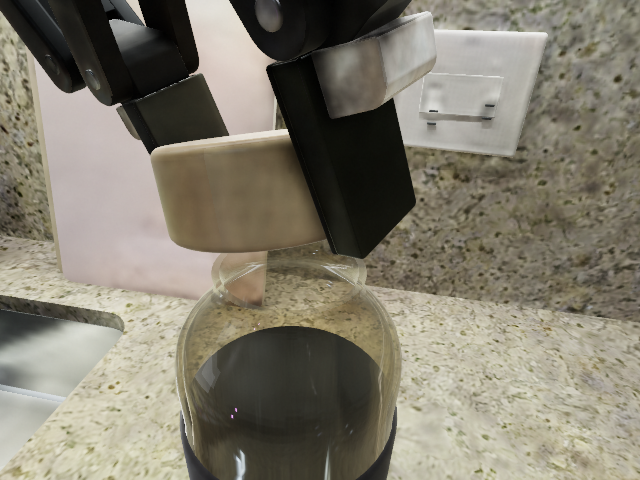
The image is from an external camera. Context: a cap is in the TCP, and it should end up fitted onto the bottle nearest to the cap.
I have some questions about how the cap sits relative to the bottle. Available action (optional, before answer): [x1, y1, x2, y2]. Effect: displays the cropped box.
[110, 50, 480, 420]
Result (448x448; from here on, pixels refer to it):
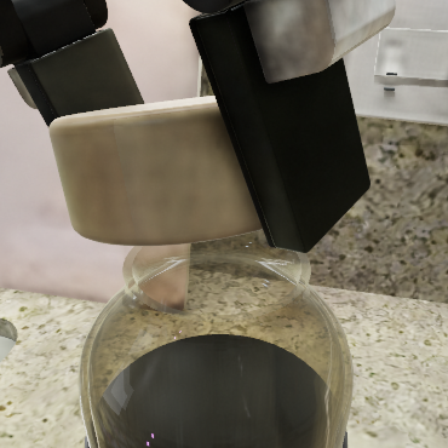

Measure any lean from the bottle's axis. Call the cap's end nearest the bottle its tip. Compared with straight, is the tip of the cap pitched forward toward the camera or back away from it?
The tip is pitched forward toward the camera.

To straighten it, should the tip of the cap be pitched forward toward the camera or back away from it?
The tip should be pitched back away from the camera.

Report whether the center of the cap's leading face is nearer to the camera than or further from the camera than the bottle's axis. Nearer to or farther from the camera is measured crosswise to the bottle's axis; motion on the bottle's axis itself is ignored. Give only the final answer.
nearer

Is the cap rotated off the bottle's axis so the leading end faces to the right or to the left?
right

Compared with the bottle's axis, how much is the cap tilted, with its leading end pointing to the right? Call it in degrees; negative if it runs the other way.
+7

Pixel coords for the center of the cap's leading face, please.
(201, 207)

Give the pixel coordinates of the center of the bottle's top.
(218, 261)

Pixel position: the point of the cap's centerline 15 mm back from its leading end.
(190, 133)

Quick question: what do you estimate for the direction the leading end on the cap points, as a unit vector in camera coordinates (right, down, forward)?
[0.11, 0.95, 0.30]

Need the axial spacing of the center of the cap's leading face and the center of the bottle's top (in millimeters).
13.8 mm

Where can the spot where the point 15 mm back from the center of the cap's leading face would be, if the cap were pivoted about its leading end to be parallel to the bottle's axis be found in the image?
(199, 136)

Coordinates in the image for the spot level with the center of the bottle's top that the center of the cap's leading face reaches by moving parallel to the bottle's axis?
(202, 264)

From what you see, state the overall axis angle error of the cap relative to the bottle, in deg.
14°
